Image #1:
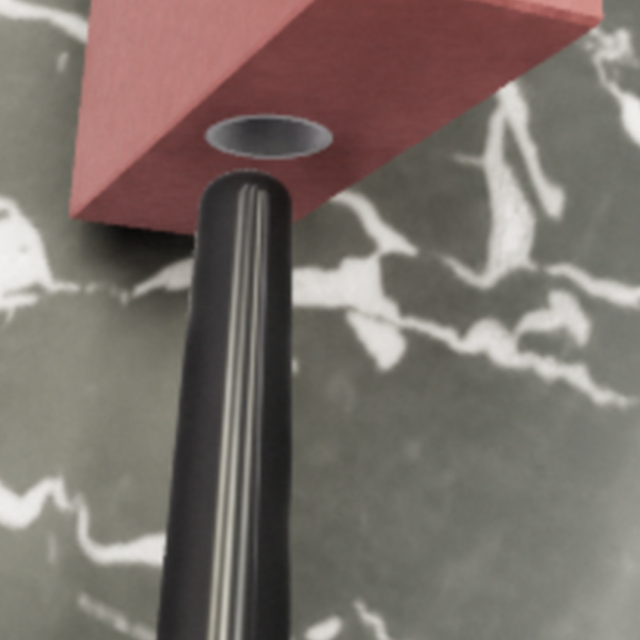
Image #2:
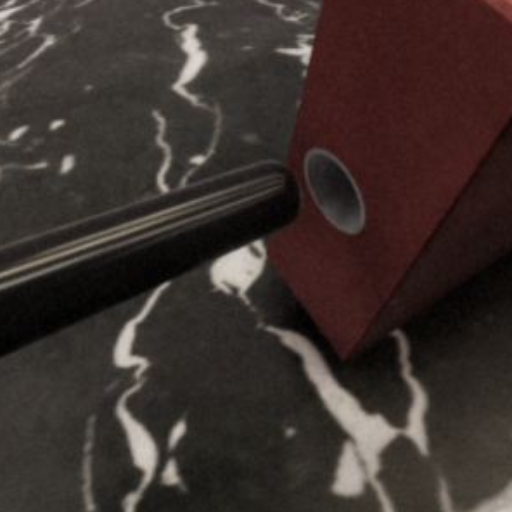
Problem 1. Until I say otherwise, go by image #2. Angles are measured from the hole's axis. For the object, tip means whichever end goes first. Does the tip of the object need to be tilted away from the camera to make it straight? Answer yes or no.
no
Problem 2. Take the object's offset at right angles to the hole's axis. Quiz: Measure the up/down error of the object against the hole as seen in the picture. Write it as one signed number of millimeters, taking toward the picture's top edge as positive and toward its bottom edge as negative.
+3.0 mm
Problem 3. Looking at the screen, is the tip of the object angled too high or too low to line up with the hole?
Too low
